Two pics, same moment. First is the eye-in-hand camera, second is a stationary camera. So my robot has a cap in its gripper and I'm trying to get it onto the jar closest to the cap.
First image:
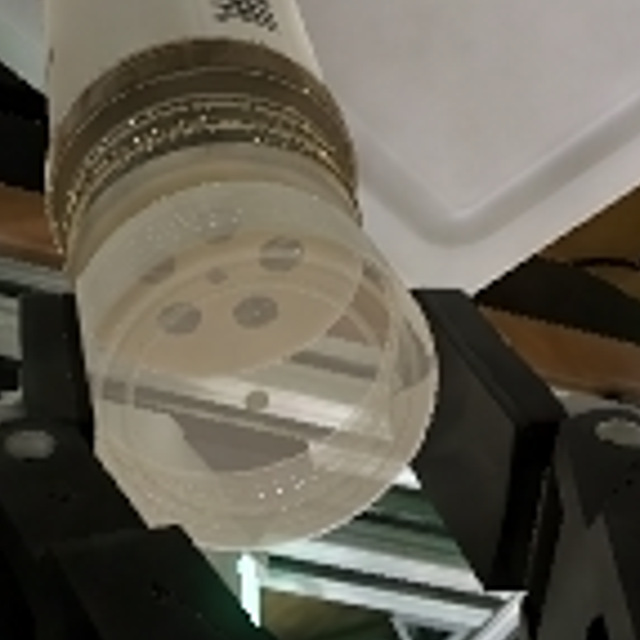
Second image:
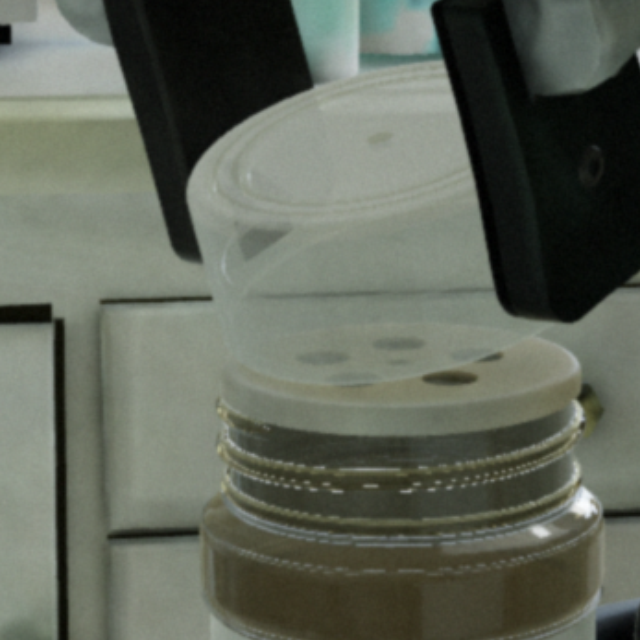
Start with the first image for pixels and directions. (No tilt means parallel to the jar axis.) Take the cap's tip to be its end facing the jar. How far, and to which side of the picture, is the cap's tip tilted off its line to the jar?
5° to the left
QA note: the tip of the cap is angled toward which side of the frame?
Left
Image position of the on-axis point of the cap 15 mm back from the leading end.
(252, 391)
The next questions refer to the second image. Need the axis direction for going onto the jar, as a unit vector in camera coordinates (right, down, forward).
[0.01, 0.99, 0.14]
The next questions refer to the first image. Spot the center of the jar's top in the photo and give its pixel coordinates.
(217, 277)
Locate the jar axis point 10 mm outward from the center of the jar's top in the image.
(228, 328)
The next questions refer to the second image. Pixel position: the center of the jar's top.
(400, 360)
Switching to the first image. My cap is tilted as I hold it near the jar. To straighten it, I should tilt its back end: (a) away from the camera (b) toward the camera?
a
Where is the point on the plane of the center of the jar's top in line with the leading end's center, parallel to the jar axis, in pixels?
(222, 300)
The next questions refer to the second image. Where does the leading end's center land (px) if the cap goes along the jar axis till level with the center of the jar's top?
(417, 352)
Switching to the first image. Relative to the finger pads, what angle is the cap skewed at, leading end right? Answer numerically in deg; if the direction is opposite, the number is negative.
0
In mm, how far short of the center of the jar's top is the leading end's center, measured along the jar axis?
7.4 mm
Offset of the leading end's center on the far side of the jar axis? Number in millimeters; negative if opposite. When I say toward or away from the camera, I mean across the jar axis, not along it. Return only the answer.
4.3
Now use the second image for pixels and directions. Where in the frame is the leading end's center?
(416, 287)
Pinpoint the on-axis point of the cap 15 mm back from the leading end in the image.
(386, 164)
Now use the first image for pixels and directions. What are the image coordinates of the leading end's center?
(230, 337)
